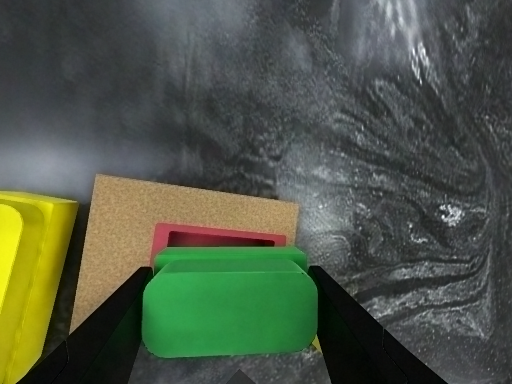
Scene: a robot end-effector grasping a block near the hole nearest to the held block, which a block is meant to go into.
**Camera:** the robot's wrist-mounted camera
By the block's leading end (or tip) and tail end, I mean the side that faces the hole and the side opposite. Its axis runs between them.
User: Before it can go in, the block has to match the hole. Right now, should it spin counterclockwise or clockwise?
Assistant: clockwise

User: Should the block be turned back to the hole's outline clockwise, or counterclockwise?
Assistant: clockwise

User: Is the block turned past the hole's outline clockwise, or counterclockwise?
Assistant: counterclockwise

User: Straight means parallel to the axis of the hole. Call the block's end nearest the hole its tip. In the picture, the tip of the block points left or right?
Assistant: right
